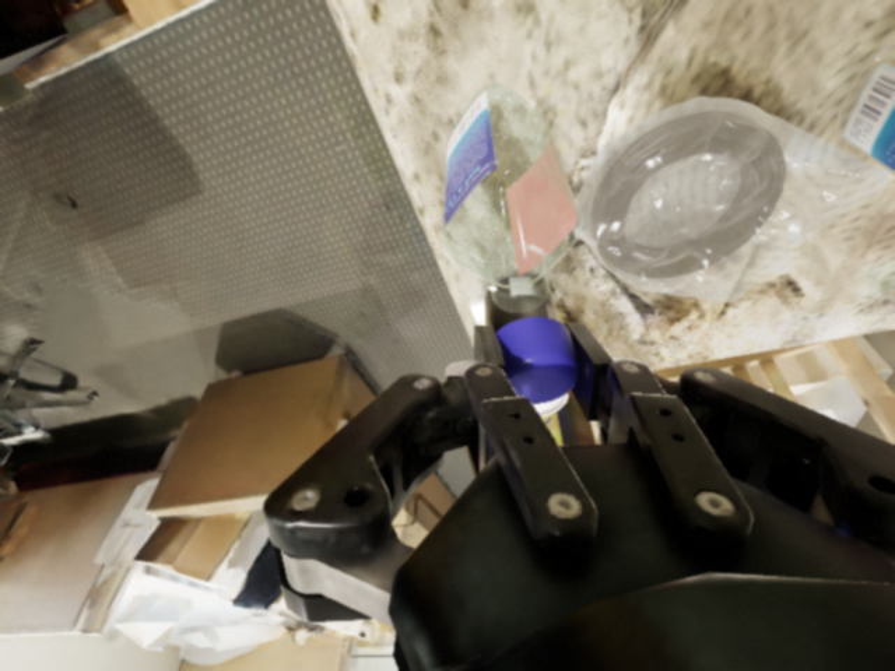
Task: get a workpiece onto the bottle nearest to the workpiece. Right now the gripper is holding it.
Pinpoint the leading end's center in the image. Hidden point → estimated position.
(529, 343)
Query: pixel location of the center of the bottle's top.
(520, 292)
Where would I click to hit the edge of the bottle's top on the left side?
(491, 297)
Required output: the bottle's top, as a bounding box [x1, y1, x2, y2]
[491, 269, 549, 313]
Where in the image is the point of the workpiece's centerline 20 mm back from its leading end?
(537, 386)
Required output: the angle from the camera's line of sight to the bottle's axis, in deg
42 degrees
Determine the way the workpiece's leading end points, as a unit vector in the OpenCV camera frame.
[-0.02, -0.76, 0.64]
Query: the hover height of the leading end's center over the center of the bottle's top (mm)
32.3 mm
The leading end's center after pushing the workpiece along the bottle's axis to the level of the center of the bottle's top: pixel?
(521, 289)
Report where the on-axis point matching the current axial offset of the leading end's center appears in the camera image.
(528, 347)
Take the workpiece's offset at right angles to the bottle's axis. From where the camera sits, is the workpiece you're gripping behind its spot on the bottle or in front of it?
In front
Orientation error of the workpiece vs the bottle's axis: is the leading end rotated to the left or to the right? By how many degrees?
left, 1 degree
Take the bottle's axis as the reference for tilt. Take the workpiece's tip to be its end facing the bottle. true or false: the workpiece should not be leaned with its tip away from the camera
false
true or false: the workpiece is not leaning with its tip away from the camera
true
